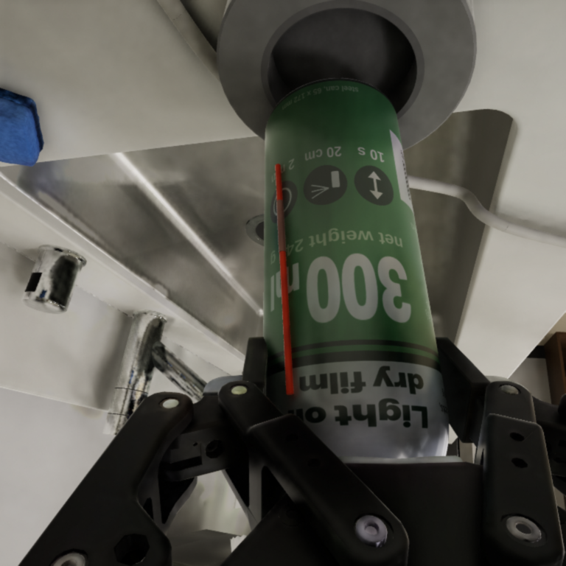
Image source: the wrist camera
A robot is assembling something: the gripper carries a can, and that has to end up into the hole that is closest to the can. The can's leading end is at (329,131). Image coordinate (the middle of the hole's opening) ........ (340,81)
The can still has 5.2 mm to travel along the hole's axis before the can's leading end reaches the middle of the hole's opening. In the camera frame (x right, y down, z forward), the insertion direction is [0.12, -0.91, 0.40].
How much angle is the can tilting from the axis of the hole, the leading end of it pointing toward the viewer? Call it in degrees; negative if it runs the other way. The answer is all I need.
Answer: -1
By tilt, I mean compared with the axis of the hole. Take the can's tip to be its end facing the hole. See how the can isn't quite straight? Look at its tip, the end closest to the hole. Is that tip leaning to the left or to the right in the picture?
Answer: Left
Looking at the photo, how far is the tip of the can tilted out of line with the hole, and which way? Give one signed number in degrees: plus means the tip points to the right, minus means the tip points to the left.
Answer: -8°
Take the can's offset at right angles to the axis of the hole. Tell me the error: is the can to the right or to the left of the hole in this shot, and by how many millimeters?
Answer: To the left, 2.6 millimeters
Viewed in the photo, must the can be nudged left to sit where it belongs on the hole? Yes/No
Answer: No
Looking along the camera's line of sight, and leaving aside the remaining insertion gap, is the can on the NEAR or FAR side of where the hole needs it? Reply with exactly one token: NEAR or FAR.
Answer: FAR
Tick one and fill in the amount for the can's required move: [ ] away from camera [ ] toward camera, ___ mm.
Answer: Toward camera, 25.4 mm
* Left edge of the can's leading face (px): (266,133)
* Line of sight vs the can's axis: 45°
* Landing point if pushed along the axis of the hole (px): (330,123)
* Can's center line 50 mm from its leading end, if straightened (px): (321,214)
